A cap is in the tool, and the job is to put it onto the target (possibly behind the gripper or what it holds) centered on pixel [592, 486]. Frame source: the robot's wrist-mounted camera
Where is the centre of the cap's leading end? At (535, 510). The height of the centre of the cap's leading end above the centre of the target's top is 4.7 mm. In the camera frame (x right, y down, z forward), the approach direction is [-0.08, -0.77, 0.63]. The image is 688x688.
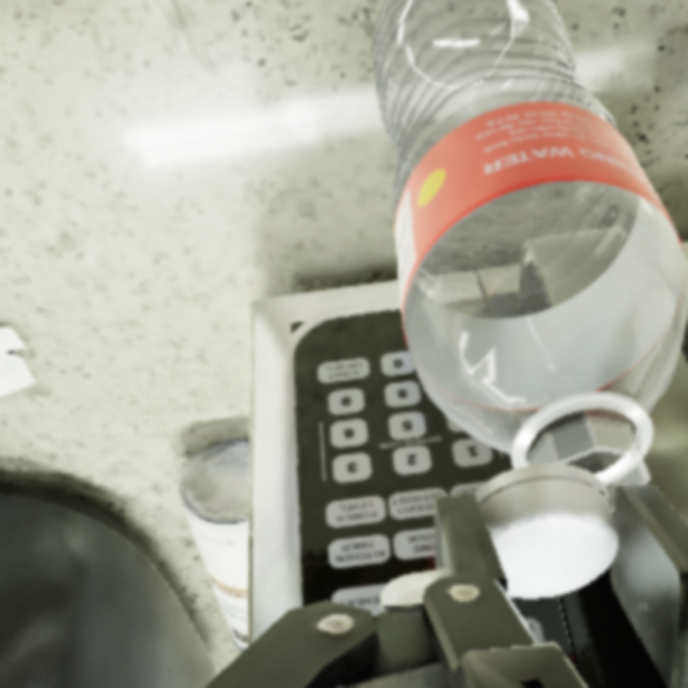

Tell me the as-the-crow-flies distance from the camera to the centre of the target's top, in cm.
18.2 cm
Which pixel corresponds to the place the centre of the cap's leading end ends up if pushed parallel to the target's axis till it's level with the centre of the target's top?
(530, 491)
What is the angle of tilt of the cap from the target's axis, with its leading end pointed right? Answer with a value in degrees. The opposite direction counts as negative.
0.9
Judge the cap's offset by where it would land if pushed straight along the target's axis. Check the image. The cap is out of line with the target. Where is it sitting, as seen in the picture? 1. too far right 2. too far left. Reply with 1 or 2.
2
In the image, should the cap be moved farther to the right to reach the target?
Yes
